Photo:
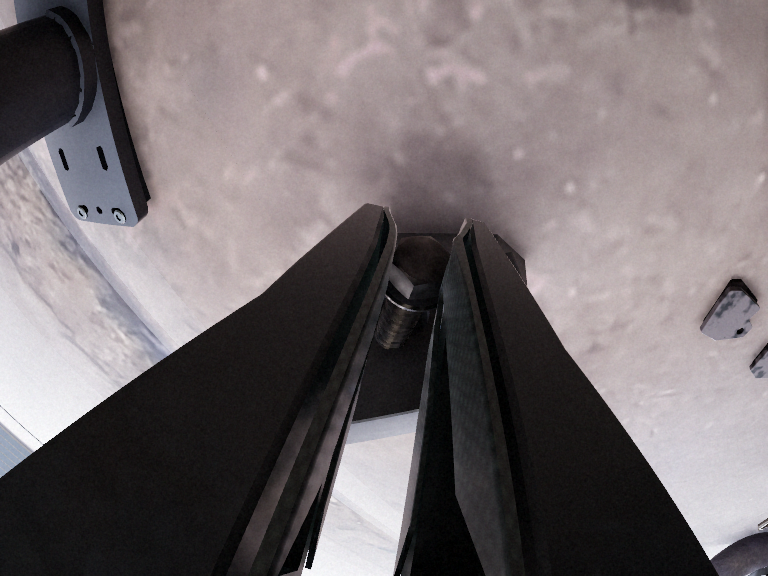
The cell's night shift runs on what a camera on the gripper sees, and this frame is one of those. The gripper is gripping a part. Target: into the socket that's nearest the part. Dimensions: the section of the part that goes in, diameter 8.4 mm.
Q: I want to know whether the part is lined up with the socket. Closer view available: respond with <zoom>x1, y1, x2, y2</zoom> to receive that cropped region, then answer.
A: <zoom>320, 280, 500, 460</zoom>
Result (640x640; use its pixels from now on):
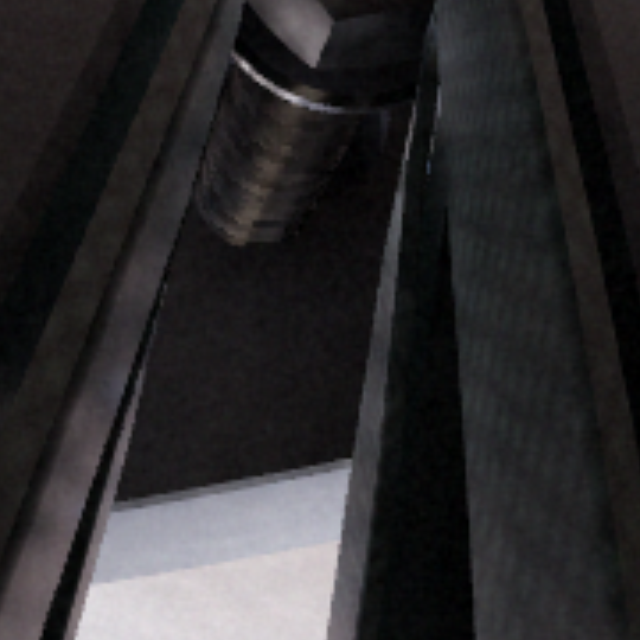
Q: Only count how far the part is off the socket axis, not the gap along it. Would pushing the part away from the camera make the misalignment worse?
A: No
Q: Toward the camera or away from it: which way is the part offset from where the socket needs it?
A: Toward
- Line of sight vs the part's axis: 26 degrees
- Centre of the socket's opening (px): [294, 118]
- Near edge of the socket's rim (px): [306, 205]
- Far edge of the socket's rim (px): [283, 37]
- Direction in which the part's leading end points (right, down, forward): [-0.15, 0.50, 0.85]
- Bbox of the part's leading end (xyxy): [193, 139, 313, 250]
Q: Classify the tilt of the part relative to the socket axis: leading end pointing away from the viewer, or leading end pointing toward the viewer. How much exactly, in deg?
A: 2 degrees away
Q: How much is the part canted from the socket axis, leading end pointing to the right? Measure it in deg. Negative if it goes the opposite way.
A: -14
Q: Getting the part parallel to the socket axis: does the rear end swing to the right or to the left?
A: Left
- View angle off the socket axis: 27 degrees
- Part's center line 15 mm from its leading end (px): [295, 97]
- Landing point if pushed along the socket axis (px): [255, 204]
